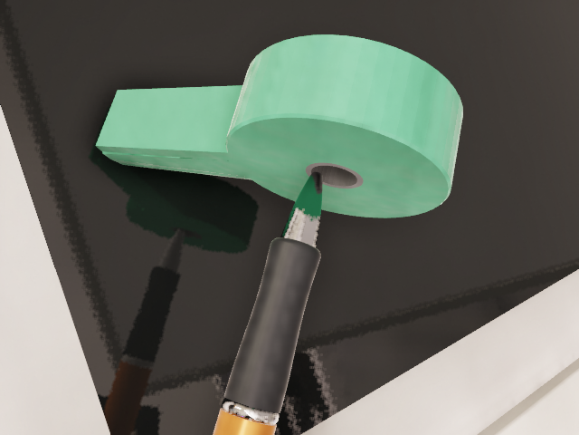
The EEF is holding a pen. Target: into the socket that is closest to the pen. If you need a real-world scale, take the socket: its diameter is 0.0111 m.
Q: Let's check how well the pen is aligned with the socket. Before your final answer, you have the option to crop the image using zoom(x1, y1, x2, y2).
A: zoom(210, 120, 410, 320)
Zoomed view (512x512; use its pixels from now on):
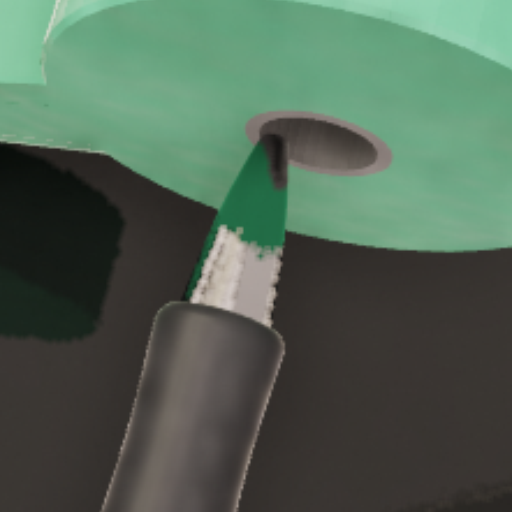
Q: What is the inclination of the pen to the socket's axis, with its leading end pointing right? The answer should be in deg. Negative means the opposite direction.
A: 2
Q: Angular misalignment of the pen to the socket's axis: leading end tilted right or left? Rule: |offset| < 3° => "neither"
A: neither
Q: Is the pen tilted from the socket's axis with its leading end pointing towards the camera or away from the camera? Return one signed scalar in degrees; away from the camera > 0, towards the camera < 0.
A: -2
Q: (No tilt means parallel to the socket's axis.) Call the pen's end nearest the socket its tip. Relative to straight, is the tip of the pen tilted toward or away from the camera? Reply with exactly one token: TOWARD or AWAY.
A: TOWARD
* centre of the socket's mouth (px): (318, 144)
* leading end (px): (275, 138)
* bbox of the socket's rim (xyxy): [259, 117, 377, 170]
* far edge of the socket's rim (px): (311, 166)
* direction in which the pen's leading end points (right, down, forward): [0.27, -0.93, 0.26]
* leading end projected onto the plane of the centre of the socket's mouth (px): (275, 135)
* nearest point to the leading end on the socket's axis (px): (317, 147)
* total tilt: 3°
